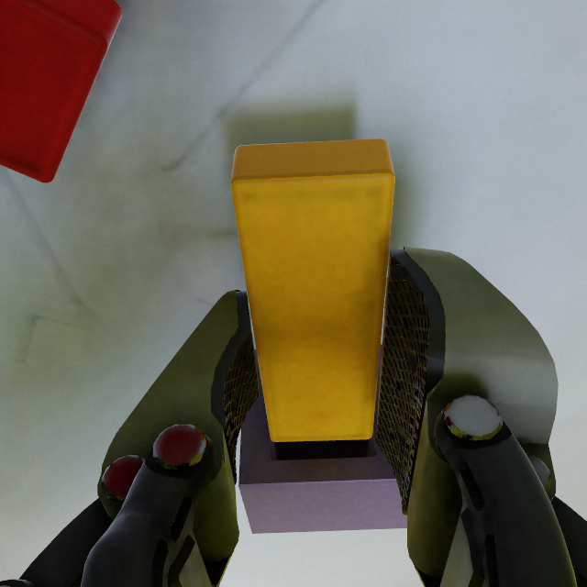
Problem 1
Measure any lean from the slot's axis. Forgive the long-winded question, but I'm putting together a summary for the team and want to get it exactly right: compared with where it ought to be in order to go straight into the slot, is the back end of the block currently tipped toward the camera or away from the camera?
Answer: Away
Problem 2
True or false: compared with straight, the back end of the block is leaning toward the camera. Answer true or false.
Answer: false
